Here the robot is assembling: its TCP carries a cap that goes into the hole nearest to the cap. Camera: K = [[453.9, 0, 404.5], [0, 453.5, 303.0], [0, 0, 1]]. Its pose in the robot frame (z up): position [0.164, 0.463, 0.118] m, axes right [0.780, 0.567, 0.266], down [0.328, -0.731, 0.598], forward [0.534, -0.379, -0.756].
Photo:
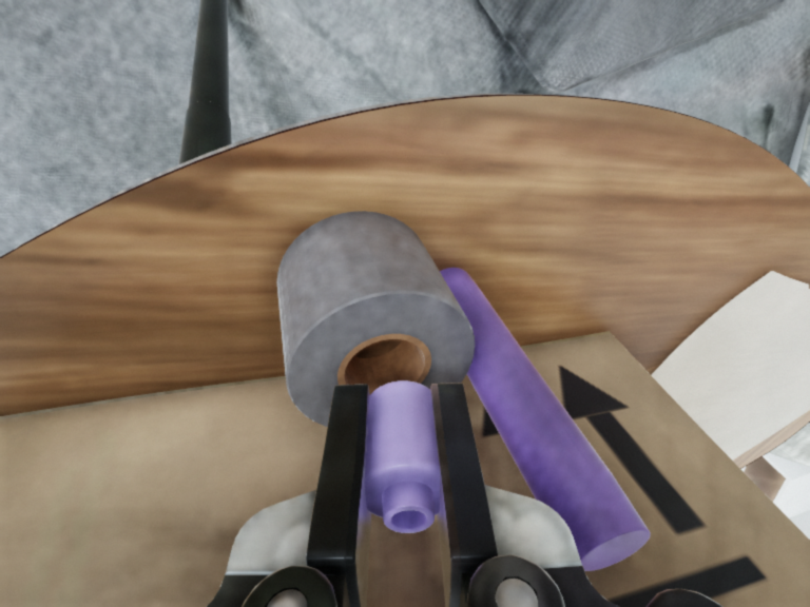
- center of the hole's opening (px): (385, 370)
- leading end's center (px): (402, 405)
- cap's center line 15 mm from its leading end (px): (404, 465)
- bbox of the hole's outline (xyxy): [344, 339, 424, 398]
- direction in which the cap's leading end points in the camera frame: [-0.03, -0.58, 0.81]
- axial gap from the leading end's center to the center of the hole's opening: 16.2 mm
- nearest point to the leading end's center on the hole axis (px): (402, 421)
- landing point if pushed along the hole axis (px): (385, 354)
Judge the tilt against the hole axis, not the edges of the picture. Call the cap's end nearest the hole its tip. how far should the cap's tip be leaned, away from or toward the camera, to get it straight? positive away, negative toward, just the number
-5°
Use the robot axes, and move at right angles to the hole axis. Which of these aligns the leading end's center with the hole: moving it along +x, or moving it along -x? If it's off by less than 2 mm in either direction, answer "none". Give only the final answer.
+x
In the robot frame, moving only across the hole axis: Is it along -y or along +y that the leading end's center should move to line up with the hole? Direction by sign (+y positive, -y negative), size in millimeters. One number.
-4.7
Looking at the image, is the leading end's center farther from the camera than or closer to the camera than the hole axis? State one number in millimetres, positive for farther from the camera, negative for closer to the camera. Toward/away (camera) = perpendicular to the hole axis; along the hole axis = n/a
-5.6
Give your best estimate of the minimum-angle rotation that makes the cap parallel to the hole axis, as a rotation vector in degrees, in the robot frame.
[-6, 13, 0]
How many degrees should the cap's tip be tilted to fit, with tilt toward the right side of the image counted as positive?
-13°
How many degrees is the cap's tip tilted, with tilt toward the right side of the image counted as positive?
13°
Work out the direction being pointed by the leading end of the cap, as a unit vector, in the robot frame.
[0.22, 0.10, -0.97]
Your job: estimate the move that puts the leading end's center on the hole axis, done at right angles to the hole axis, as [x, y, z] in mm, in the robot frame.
[3.3, -4.7, 0.0]
